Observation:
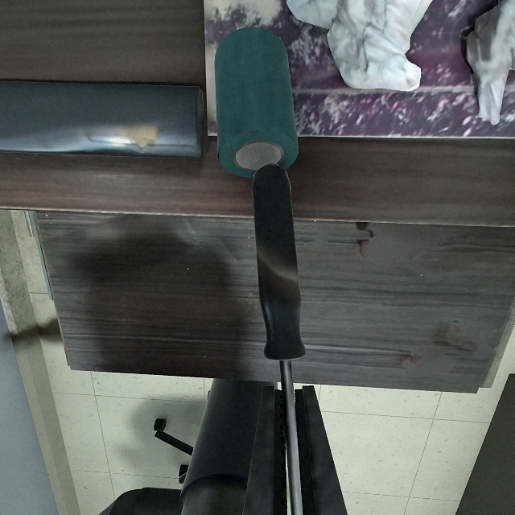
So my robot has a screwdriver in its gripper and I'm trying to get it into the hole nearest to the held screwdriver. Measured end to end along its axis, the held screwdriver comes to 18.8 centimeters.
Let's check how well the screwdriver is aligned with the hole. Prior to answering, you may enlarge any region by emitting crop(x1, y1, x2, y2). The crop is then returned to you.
crop(160, 80, 390, 310)
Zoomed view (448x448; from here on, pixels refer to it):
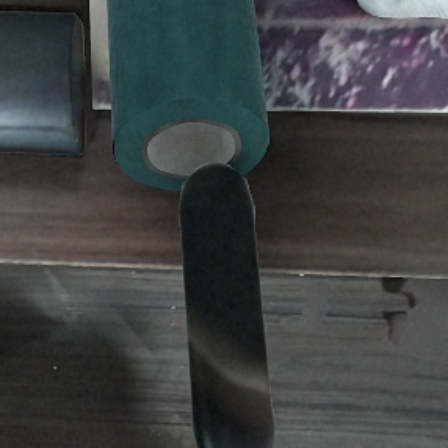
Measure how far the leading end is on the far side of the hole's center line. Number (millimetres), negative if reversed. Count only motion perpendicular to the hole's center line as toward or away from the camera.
8
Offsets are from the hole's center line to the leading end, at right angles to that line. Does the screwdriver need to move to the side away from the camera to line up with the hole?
No
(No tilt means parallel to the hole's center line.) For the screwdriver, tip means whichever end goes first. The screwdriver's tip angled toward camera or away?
toward
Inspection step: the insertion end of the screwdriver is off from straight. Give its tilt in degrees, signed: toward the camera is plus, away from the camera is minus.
2°
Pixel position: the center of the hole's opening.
(191, 151)
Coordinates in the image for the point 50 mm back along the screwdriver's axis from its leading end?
(228, 366)
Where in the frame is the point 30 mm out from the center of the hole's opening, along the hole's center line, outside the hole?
(200, 271)
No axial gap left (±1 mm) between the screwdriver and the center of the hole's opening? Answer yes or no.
Yes
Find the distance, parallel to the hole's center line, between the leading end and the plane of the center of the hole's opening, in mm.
0 mm
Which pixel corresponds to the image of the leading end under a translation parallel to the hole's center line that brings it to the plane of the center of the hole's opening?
(212, 168)
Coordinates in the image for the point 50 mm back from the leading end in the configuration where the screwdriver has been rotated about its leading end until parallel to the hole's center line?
(229, 365)
